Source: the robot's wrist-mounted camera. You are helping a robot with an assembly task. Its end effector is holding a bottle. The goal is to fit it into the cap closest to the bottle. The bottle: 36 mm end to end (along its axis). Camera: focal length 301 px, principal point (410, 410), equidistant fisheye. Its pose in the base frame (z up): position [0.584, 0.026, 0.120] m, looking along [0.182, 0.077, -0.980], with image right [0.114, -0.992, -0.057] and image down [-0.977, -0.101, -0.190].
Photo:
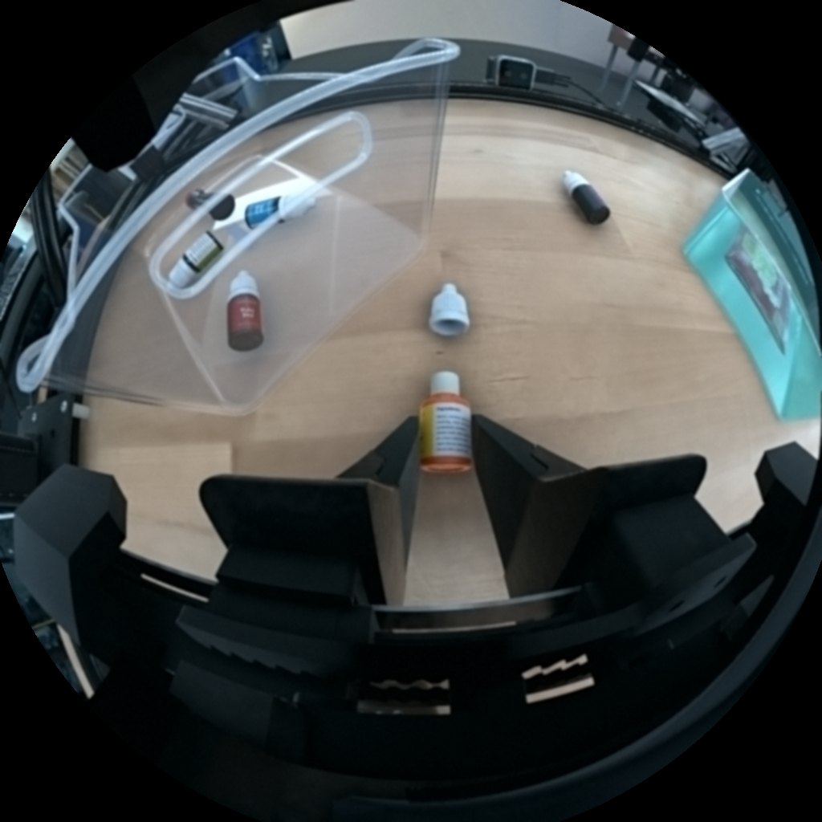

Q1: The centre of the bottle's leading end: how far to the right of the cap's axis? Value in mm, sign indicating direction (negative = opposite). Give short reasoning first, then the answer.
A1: Leading end at (444, 378), cap at (449, 327)
Gap along the axis ≈ 24.2 mm
Pushed straight in, it lands at (445, 324)
Its miss has a component of 3.9 px to the left
Scale that way ≈ 2.33 px/mm
Offset = 3.9 / 2.33 = 1.7 mm
Answer: -1.7
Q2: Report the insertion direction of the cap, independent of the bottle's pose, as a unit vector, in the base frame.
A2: [1.00, 0.07, 0.00]
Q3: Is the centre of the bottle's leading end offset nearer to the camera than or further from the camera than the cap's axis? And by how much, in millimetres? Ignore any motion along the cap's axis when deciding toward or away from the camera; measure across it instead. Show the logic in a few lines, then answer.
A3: Leading end at (444, 378), cap at (449, 327)
Gap along the axis ≈ 24.2 mm
Pushed straight in, it lands at (445, 324)
Its miss has a component of 3.3 px nearer to the camera
Scale that way ≈ 1.05 px/mm
Offset = 3.3 / 1.05 = 3.1 mm
Answer: 3.1 mm nearer
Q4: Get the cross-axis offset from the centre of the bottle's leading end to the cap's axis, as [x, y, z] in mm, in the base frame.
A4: [0.1, -1.8, -3.1]
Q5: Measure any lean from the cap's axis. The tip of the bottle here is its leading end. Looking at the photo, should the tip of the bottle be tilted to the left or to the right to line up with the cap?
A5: To the right.
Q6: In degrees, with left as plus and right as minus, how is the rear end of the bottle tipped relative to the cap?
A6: -2°
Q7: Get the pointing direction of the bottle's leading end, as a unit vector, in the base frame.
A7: [0.98, 0.09, -0.18]
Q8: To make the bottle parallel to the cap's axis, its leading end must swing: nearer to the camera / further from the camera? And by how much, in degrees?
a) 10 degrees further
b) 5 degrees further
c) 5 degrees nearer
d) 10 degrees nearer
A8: d
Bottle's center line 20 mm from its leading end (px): (445, 426)
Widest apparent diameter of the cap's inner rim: 33 px
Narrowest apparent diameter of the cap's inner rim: 15 px
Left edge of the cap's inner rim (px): (432, 327)
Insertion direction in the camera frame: [0.04, -0.98, 0.19]
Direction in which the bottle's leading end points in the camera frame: [0.03, -0.93, 0.36]
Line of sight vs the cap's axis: 63 degrees
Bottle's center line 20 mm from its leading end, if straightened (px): (443, 428)
